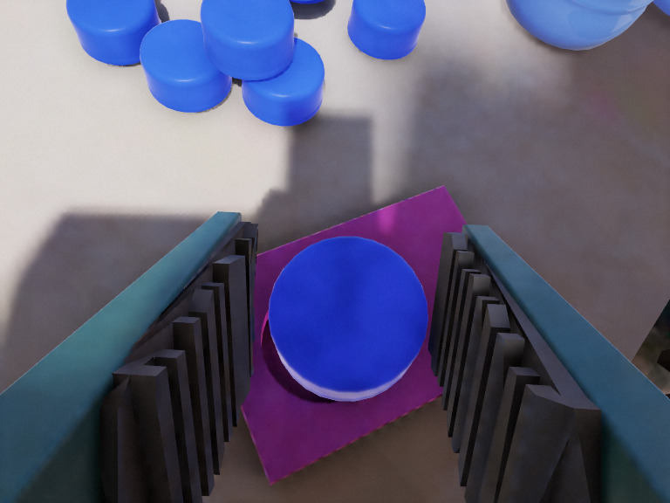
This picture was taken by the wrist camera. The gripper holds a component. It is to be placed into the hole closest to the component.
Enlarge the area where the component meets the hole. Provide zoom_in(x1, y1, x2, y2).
zoom_in(180, 193, 490, 503)
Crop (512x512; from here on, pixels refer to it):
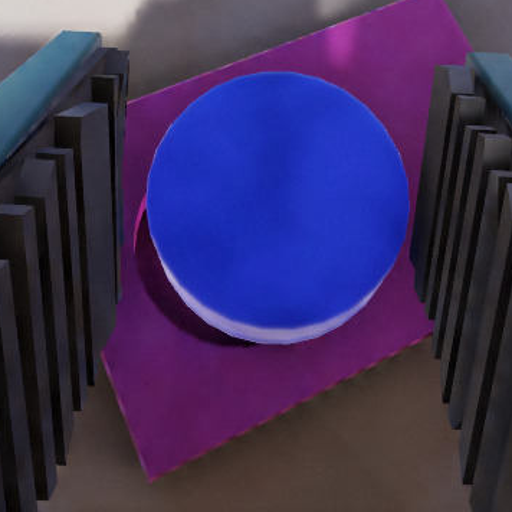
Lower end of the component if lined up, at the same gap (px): (261, 196)
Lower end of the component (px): (274, 218)
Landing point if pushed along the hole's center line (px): (248, 255)
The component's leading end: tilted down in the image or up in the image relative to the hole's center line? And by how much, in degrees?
1° down
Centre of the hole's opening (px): (238, 238)
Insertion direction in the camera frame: [-0.13, 0.37, 0.92]
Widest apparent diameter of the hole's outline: 209 px
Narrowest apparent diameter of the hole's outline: 204 px
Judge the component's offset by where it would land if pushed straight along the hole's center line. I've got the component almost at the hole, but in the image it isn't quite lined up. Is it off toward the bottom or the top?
bottom
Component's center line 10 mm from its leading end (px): (277, 196)
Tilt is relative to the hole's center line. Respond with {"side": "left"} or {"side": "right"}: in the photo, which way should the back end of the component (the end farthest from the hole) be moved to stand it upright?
{"side": "right"}
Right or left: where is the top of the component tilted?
left
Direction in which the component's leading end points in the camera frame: [0.00, 0.39, 0.92]
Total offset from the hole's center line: 3.2 mm
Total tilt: 7°
